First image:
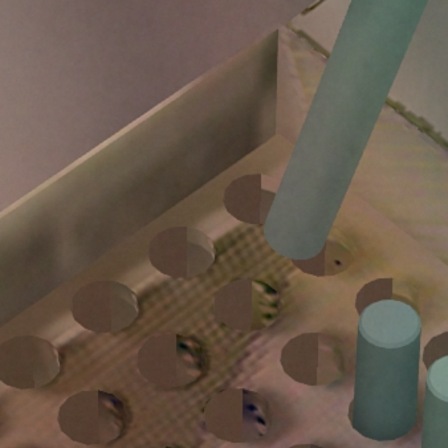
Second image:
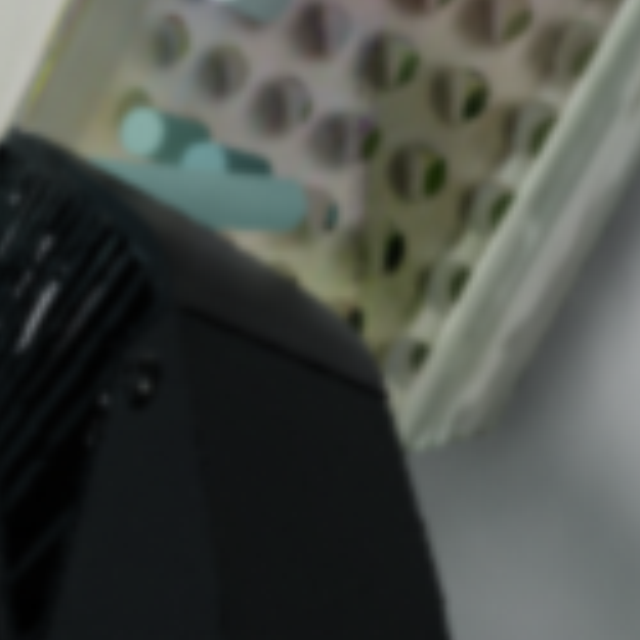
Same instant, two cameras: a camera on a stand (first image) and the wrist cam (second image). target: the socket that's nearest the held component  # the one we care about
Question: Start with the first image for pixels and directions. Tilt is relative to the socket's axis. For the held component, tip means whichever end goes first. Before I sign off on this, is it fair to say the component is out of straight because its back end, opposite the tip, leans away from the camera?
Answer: No

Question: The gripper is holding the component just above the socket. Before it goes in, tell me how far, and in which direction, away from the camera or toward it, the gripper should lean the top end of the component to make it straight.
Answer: 2 degrees, away from the camera

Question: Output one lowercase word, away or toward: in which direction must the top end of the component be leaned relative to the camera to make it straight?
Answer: away

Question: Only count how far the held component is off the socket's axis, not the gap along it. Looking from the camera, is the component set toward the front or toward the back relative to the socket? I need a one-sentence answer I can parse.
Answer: It is set toward the back.

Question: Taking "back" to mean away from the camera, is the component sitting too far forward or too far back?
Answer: too far back

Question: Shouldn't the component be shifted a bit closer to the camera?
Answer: Yes

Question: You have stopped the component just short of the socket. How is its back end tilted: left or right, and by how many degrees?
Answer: Right, 13°

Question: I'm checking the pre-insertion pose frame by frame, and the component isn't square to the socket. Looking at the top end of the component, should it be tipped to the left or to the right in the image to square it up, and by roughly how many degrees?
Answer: To the left, about 13°

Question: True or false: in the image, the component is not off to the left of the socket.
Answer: False
